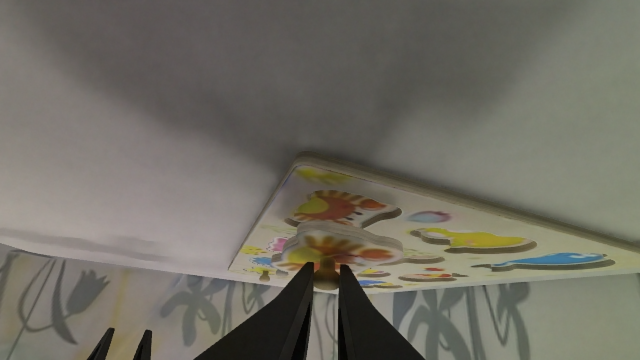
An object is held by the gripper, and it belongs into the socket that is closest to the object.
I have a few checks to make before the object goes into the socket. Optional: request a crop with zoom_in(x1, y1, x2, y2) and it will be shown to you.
zoom_in(200, 120, 440, 360)
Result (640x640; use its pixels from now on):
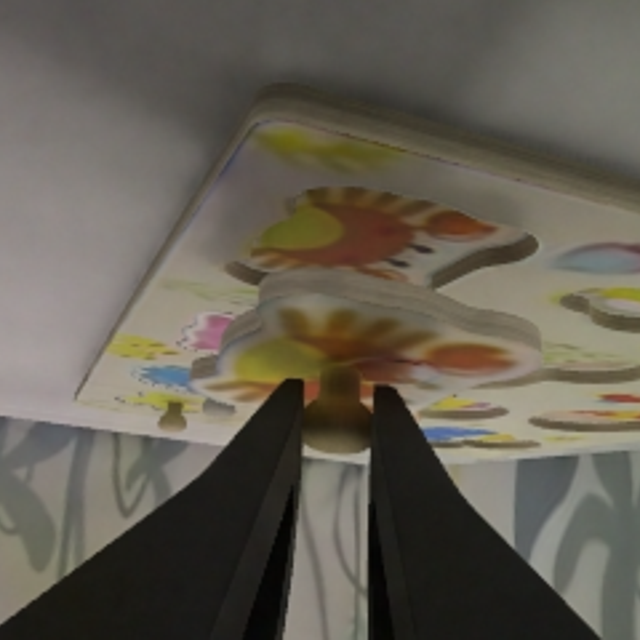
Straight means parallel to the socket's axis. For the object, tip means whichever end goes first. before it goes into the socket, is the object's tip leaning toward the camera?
no
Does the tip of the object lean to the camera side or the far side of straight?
It leans to the far side, by 7°.
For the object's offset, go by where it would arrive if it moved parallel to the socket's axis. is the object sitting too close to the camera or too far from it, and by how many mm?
too close to the camera, 9.9 mm
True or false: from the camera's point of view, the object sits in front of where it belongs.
True
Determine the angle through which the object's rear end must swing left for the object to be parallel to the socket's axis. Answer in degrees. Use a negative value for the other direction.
1
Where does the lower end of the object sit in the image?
(350, 354)
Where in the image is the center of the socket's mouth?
(368, 260)
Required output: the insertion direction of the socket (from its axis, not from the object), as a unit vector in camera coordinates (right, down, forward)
[0.09, -0.89, 0.45]
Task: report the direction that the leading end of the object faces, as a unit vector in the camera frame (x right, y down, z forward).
[0.09, -0.82, 0.56]
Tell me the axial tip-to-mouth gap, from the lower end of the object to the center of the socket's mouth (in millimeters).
19.7
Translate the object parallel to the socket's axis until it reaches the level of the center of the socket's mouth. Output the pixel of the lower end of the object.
(358, 241)
